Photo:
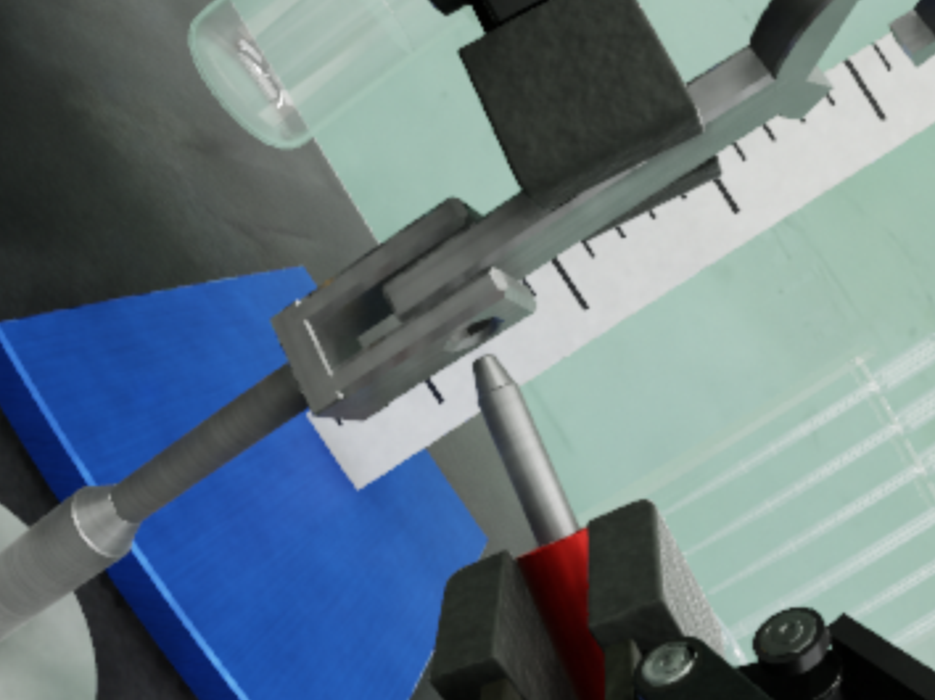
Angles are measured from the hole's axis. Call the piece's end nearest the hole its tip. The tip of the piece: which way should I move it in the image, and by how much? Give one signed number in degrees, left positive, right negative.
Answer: 4°
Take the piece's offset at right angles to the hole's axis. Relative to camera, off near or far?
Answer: Far
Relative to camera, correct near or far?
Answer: Near
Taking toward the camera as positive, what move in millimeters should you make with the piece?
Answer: 3 mm
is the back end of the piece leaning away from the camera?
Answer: yes
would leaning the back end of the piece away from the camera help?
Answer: no
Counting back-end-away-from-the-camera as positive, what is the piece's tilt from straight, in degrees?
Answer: 5 degrees
